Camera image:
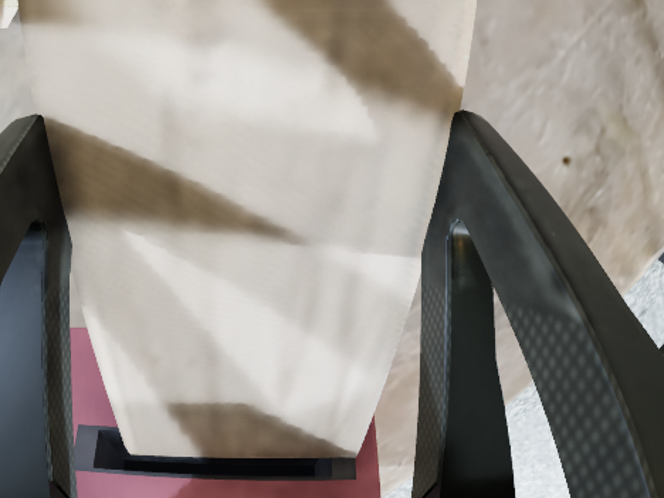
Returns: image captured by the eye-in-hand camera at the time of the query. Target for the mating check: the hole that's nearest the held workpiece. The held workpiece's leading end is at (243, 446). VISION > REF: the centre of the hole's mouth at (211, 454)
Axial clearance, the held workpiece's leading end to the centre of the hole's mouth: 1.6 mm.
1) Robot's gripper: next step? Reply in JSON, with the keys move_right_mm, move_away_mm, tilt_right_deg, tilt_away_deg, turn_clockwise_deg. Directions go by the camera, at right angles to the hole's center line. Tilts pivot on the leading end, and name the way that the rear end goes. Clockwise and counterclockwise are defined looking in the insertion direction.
{"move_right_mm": -8.1, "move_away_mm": -0.6, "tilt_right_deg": -3, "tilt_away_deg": -16, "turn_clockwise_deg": 1}
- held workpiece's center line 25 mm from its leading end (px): (245, 378)
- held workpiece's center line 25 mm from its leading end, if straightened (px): (243, 408)
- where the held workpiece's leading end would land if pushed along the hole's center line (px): (243, 448)
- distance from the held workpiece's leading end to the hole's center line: 8.1 mm
